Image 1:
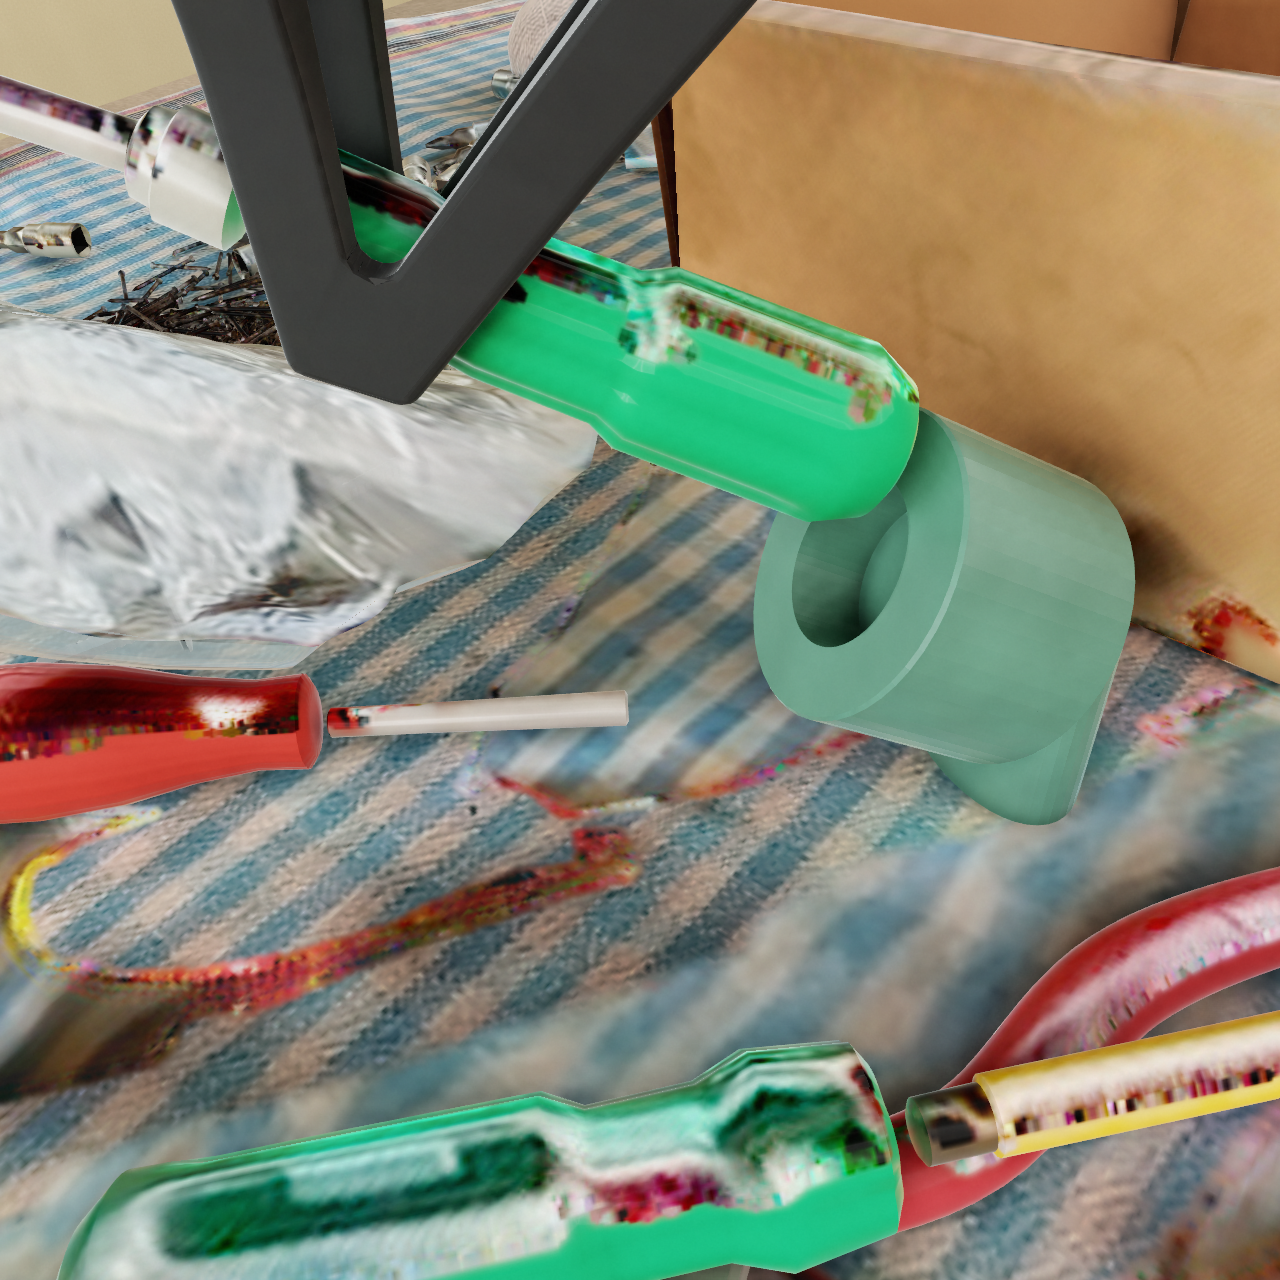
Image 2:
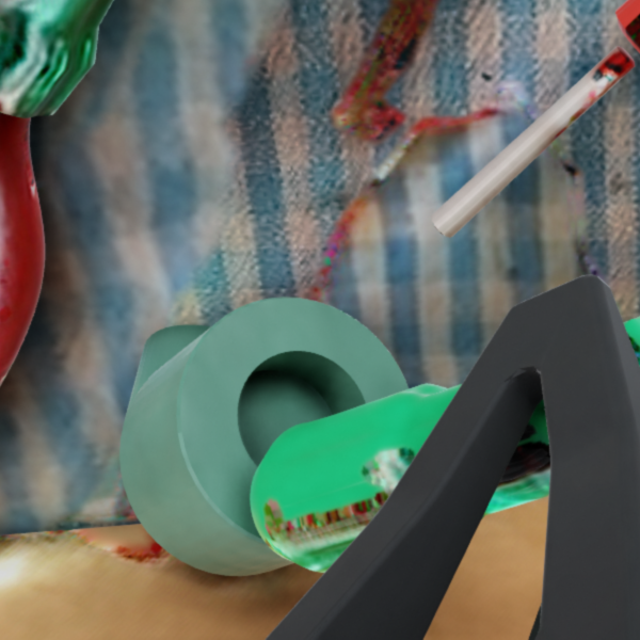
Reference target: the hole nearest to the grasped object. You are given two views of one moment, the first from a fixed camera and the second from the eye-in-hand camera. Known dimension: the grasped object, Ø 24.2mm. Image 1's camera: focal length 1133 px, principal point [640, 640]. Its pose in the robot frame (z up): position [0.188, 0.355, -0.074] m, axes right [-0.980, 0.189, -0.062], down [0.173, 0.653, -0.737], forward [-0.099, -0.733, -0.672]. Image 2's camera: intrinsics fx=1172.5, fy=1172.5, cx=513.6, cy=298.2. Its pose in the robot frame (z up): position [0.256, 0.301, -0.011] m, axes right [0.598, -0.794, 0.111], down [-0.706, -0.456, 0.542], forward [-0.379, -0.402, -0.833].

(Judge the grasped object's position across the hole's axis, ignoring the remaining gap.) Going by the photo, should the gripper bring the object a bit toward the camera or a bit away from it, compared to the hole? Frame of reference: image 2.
A bit away from the camera, 10.9 mm.
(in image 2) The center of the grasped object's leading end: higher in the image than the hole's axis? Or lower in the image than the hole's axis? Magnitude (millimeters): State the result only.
Lower, 12.3 mm
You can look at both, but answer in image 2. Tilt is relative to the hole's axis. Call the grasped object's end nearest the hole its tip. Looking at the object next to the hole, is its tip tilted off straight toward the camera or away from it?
Its tip is tilted off toward the camera.
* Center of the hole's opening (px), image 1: [846, 560]
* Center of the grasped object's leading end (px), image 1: [889, 450]
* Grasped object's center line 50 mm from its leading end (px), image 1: [523, 317]
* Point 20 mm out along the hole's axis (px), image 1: [726, 518]
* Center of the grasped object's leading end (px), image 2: [293, 506]
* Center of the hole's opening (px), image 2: [305, 419]
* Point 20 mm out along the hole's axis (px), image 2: [359, 390]
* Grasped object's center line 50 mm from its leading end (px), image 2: [513, 432]
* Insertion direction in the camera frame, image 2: [-0.57, 0.31, 0.76]
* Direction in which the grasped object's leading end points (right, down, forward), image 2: [-0.72, 0.31, 0.62]
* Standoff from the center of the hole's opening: 3.8 mm
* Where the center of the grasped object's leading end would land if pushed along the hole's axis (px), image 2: [284, 510]
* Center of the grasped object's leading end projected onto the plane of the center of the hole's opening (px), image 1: [911, 459]
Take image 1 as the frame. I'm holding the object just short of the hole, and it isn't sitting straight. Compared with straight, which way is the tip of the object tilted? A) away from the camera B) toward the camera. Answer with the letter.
B
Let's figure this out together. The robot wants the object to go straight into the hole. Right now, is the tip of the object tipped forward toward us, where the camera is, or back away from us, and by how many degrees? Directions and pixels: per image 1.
Forward toward us, 12 degrees.
